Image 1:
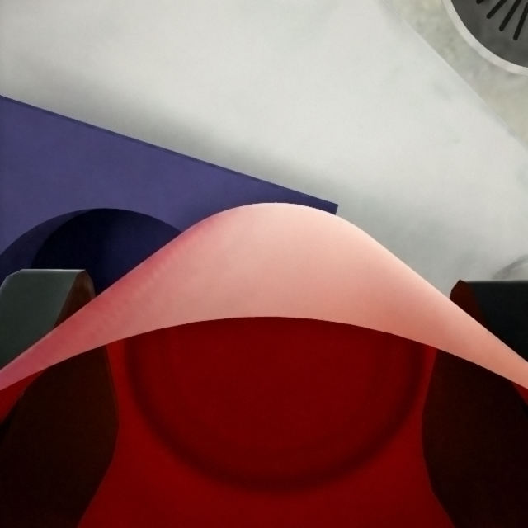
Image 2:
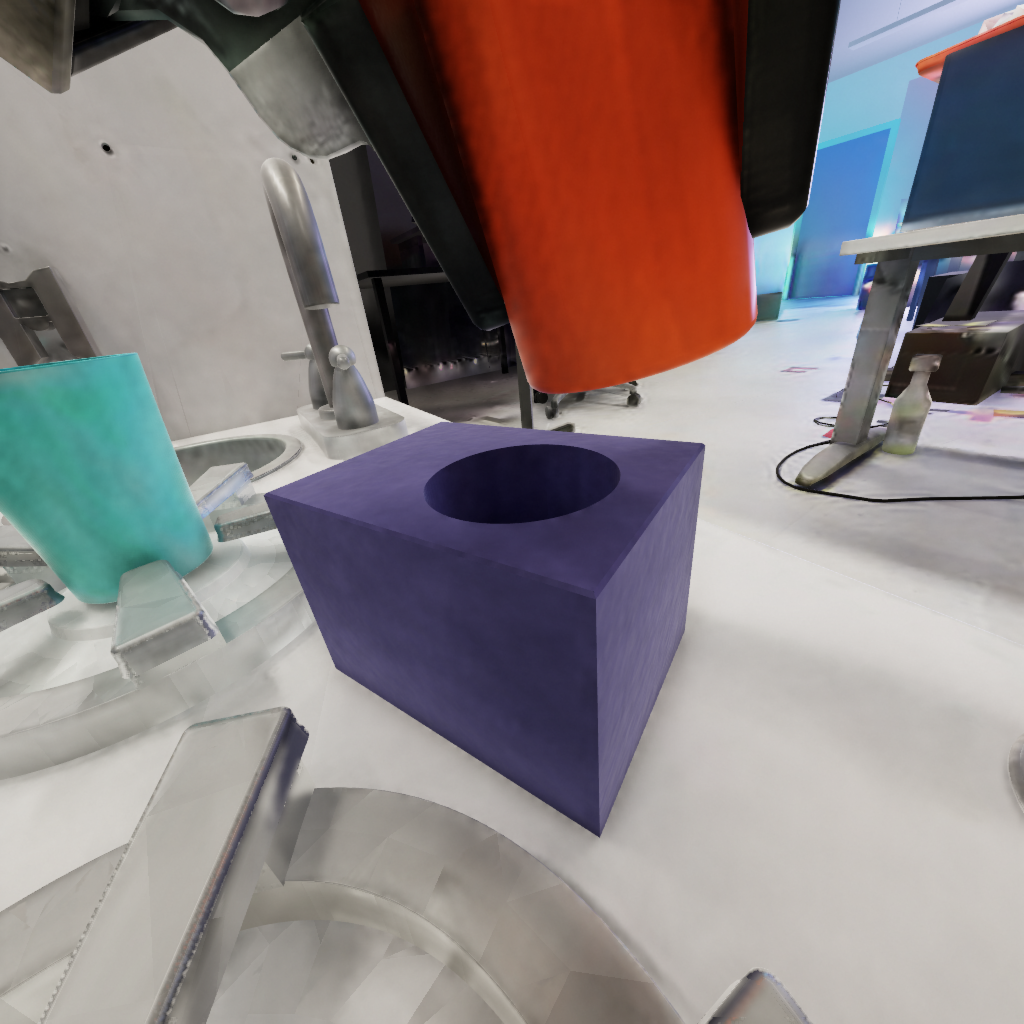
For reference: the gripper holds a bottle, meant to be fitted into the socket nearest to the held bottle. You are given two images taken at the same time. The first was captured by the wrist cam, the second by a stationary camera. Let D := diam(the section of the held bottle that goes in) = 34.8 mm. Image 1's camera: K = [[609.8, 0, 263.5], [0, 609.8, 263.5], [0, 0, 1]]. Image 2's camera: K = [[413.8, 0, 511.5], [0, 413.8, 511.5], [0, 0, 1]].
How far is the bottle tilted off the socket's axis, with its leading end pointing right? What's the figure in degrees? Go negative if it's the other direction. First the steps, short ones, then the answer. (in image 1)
Leading end at (273, 350)
30 mm back along its center line: (271, 482)
If it were straight, that would be at (359, 452)
The difference has a component of 84.9 px left
At about 14.01 px/mm, that's 84.9 / 14.01 = 6.1 mm
Its back end leans asin(6.1 / 30) = 12° that way, so its leading end points right
Final answer: 12
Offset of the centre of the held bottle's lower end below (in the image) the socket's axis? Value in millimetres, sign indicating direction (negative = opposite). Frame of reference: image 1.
-2.4
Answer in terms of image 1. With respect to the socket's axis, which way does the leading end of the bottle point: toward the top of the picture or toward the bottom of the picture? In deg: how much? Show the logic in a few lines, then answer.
Leading end at (273, 350)
30 mm back along its center line: (271, 482)
If it were straight, that would be at (359, 452)
The difference has a component of 27.5 px toward the bottom of the picture
At about 13.87 px/mm, that's 27.5 / 13.87 = 2.0 mm
Its back end leans asin(2.0 / 30) = 4° that way, so its leading end points toward the top of the picture
Final answer: Up, 4°
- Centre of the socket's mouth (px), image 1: (107, 339)
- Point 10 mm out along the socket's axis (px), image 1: (102, 356)
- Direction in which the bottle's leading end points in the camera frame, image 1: [0.02, -0.17, 0.99]
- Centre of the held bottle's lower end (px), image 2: (633, 356)
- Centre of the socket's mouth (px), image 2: (520, 476)
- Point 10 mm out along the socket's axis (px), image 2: (515, 425)
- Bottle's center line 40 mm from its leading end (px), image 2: (570, 17)
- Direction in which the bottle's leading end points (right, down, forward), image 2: [0.31, 0.84, 0.44]
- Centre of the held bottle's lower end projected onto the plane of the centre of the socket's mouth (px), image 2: (630, 472)
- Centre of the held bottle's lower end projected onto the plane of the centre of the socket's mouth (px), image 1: (247, 318)
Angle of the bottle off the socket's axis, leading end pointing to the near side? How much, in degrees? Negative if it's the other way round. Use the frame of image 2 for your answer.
-2
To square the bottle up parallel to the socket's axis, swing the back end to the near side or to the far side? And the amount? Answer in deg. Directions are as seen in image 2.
Far side, 2°
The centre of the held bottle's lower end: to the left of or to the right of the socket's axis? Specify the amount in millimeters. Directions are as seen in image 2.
Right, 20.5 mm
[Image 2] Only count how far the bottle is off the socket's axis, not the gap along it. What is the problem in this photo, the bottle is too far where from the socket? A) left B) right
B
